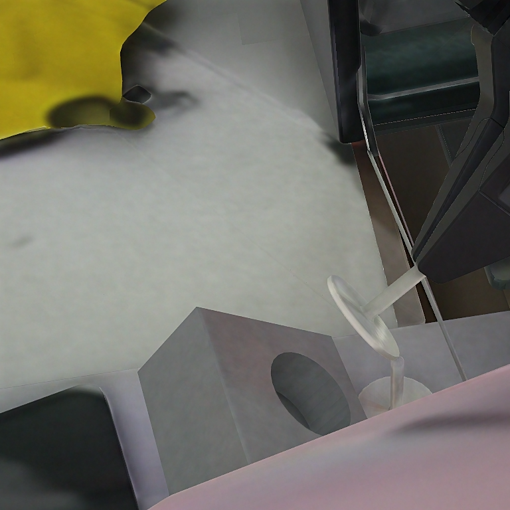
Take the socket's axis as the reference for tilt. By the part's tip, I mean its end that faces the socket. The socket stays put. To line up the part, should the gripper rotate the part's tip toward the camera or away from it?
Rotate the tip 16° away from the camera.

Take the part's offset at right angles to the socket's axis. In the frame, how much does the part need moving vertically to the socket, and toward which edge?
7 mm, toward the bottom edge

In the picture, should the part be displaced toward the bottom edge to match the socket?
Yes

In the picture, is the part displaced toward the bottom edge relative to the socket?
No
